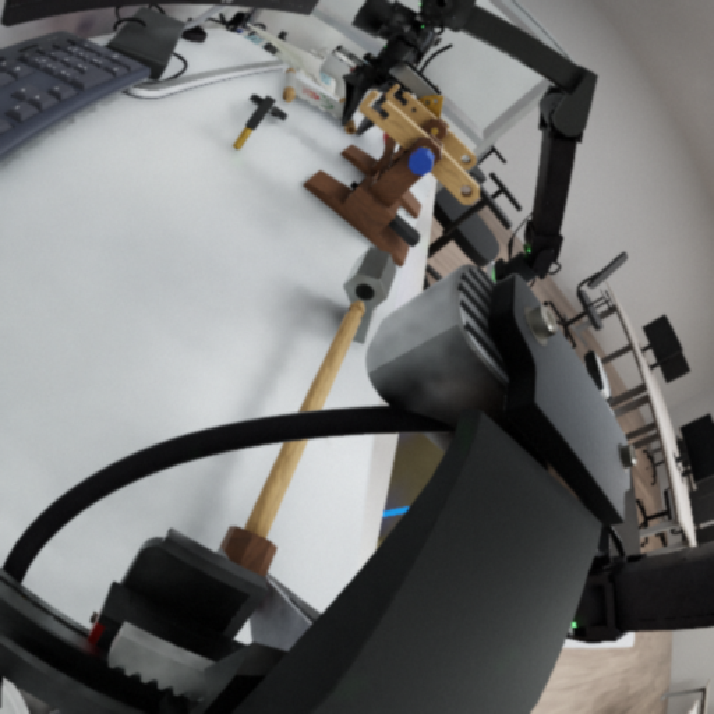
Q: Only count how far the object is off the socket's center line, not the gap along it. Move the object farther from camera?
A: No
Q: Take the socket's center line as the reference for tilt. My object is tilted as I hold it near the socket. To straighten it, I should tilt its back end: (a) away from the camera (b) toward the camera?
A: b
